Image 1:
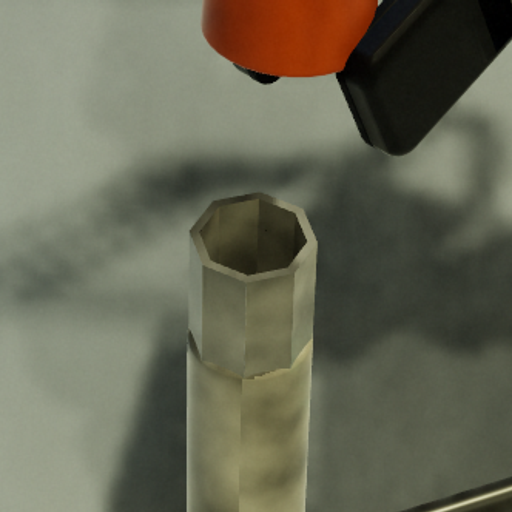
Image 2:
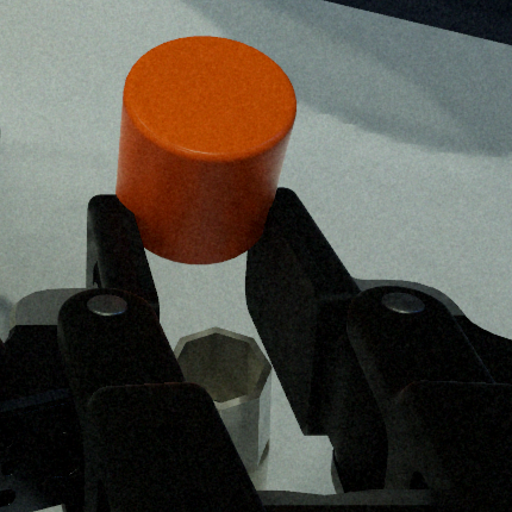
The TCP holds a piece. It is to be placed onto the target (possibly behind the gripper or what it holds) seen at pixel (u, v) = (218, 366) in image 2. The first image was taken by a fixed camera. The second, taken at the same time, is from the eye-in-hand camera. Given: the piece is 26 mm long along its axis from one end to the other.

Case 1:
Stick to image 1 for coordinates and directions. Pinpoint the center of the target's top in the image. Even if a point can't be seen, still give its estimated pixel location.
(252, 236)
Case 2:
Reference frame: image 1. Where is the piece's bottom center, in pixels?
(286, 35)
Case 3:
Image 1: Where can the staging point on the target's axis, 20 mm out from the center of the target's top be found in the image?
(255, 140)
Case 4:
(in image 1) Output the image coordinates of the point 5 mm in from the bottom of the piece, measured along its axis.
(289, 4)
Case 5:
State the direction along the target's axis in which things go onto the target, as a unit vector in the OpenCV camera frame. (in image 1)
[-0.05, 0.67, 0.74]
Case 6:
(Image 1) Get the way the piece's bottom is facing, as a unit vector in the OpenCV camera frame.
[-0.11, 0.81, 0.58]
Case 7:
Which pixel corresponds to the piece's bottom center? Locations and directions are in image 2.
(191, 204)
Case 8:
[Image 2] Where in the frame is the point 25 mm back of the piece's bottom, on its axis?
(208, 98)
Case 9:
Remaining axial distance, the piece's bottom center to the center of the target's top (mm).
42.3 mm
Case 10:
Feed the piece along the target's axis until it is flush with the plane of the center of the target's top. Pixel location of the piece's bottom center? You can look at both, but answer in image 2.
(197, 374)
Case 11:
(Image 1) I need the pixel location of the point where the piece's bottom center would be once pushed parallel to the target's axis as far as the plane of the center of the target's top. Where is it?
(278, 245)
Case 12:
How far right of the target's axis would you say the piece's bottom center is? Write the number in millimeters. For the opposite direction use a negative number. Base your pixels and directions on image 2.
-3.9
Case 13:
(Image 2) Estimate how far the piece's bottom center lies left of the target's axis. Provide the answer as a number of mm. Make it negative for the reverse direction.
3.9
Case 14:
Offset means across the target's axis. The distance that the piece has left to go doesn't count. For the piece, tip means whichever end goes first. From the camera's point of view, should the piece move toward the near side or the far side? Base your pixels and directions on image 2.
Toward the far side.
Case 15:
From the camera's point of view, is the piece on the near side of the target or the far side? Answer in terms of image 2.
The near side.
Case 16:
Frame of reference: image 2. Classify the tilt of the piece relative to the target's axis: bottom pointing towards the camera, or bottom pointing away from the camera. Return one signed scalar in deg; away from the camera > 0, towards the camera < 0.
10
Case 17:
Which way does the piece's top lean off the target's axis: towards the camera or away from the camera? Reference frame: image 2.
Towards
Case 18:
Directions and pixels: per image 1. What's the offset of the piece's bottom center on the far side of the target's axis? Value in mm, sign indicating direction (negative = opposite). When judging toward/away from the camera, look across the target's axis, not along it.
-1.8
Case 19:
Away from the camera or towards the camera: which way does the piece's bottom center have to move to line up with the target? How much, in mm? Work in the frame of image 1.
Away, 1.8 mm
